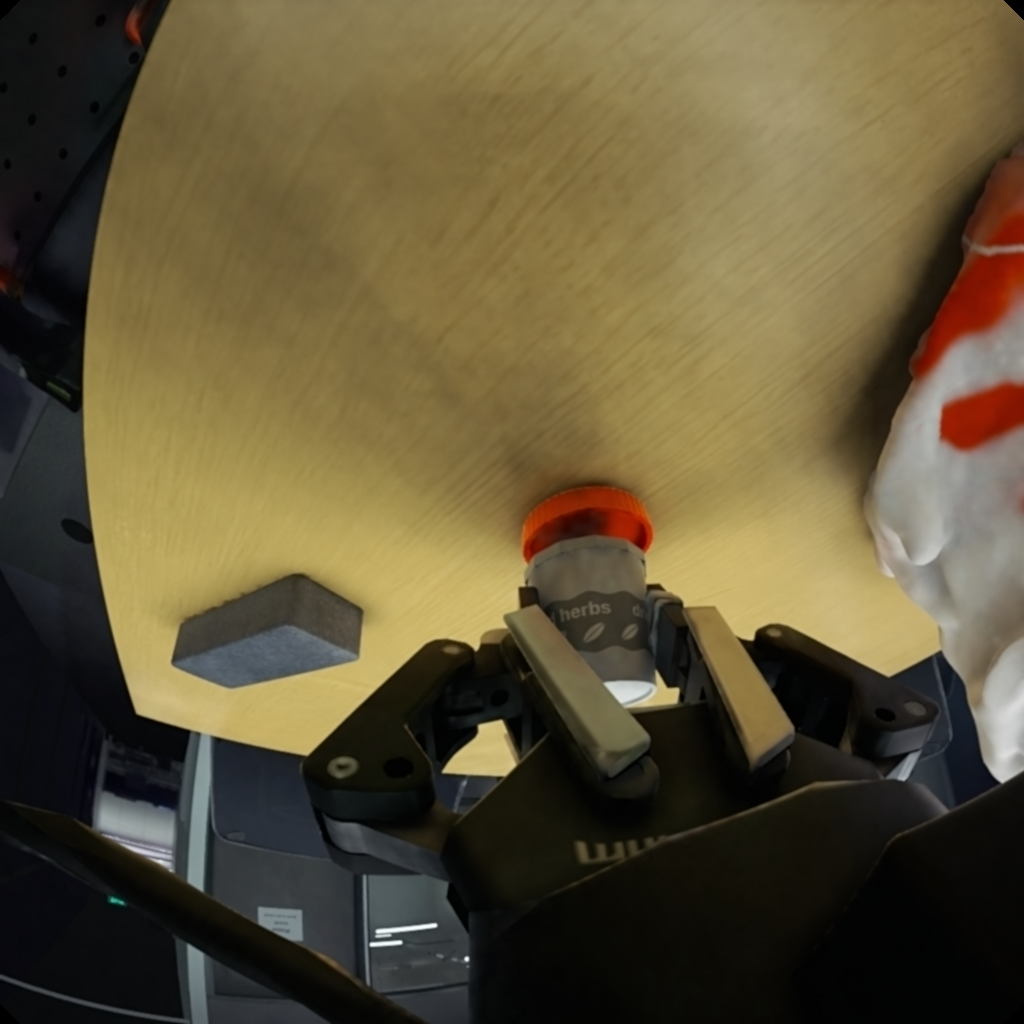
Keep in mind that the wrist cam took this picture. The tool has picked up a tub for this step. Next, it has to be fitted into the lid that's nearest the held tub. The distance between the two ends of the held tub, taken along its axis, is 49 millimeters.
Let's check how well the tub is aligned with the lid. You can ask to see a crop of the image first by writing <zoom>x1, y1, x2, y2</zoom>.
<zoom>420, 460, 720, 760</zoom>
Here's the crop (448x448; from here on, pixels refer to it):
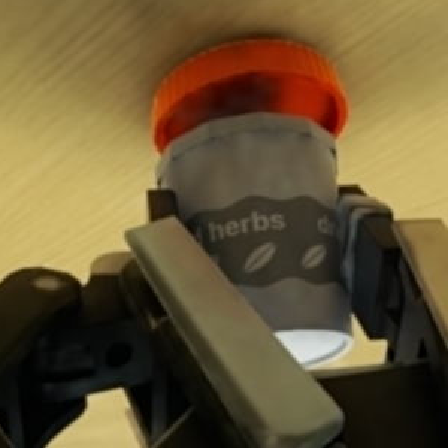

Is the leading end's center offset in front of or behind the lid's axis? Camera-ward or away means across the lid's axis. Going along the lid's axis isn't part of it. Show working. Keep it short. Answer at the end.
Leading end at (246, 164), lid at (252, 131)
Gap along the axis ≈ 11.3 mm
Pushed straight in, it lands at (240, 126)
Its miss has a component of 6.2 px toward the viewer
Scale that way ≈ 2.09 px/mm
Offset = 6.2 / 2.09 = 3.0 mm
=> In front

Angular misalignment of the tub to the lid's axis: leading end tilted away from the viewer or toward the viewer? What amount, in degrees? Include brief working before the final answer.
Leading end at (246, 164)
30 mm back along its center line: (262, 276)
If it were straight, that would be at (264, 276)
The difference has a component of 0.0 px toward the viewer
At about 1.56 px/mm, that's 0.0 / 1.56 = 0.0 mm
Its rear end leans asin(0.0 / 30) = 0° that way
=> 0 degrees

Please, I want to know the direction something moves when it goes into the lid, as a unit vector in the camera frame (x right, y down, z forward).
[-0.06, -0.79, 0.61]

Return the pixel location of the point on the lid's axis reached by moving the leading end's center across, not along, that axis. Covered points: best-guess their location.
(258, 168)
